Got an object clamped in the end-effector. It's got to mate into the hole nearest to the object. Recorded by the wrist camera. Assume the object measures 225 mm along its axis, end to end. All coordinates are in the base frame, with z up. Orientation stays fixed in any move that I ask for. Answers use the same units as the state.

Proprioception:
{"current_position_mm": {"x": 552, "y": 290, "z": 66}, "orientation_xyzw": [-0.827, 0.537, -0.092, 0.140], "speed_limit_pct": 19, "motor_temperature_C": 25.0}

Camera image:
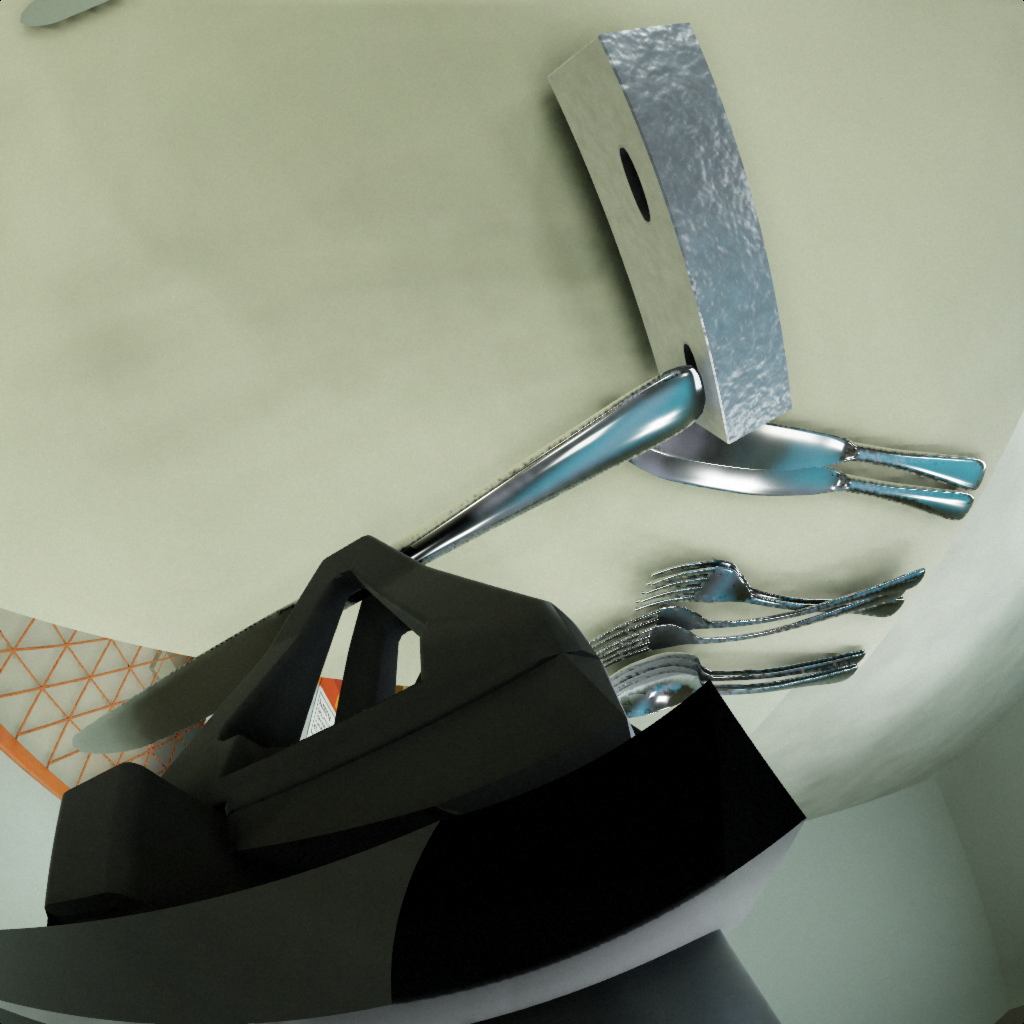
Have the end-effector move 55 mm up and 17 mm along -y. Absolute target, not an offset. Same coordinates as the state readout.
{"x": 552, "y": 273, "z": 121}
